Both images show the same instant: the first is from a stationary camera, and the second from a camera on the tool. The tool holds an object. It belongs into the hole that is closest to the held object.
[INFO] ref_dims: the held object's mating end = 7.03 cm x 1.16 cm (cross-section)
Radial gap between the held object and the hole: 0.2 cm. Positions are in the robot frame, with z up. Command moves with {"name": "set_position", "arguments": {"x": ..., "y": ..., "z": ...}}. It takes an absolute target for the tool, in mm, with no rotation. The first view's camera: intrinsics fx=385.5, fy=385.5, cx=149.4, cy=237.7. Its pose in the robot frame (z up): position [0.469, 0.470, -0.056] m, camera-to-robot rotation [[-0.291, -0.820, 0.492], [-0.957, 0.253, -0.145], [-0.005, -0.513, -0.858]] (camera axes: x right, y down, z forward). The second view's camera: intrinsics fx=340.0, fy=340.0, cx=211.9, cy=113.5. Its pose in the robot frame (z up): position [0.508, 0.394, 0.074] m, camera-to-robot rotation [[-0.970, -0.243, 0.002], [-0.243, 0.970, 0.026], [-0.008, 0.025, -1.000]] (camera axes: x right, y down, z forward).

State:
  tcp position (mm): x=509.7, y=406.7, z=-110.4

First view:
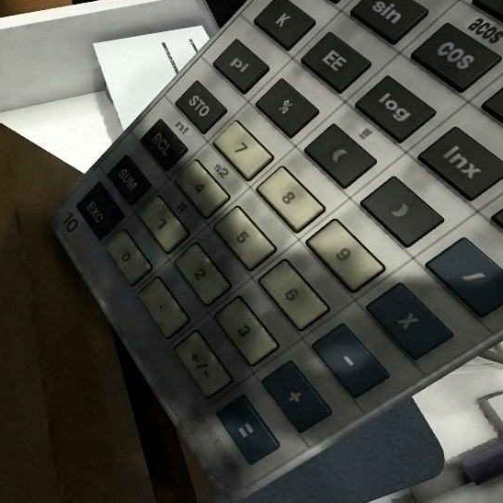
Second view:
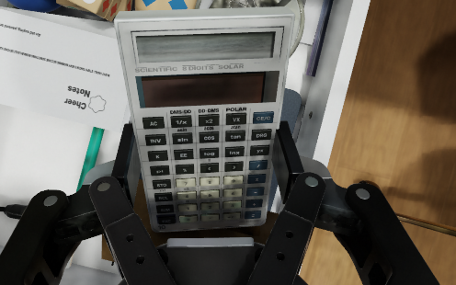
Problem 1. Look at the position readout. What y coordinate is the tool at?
406.7

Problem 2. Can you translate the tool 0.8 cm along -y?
{"name": "set_position", "arguments": {"x": 509.7, "y": 398.7, "z": -110.4}}
